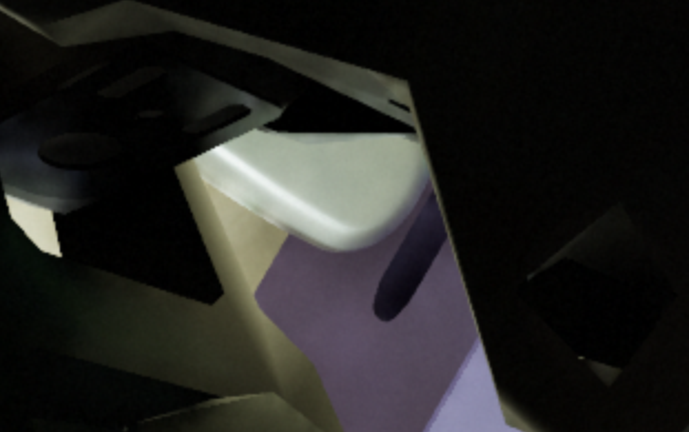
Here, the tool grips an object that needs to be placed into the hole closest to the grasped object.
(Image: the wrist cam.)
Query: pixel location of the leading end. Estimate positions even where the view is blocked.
(414, 192)

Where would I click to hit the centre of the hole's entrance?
(422, 243)

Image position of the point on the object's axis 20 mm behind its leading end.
(324, 147)

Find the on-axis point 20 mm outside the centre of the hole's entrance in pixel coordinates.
(334, 200)

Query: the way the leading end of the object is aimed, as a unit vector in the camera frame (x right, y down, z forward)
[0.70, 0.41, 0.58]

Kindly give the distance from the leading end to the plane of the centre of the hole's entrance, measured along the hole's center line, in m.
0.010 m

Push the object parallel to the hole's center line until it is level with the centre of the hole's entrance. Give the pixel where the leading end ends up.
(459, 215)

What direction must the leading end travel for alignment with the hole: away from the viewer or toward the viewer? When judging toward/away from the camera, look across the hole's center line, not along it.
Away

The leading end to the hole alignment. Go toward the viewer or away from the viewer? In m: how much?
Away, 0.004 m

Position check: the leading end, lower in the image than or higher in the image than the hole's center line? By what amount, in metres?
Higher, 0.006 m

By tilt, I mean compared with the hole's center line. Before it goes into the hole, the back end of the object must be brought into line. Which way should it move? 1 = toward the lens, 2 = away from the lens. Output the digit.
2

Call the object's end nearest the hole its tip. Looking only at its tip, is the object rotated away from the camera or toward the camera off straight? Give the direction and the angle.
Away from the camera, 2.1°

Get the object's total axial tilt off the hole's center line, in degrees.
2.2°
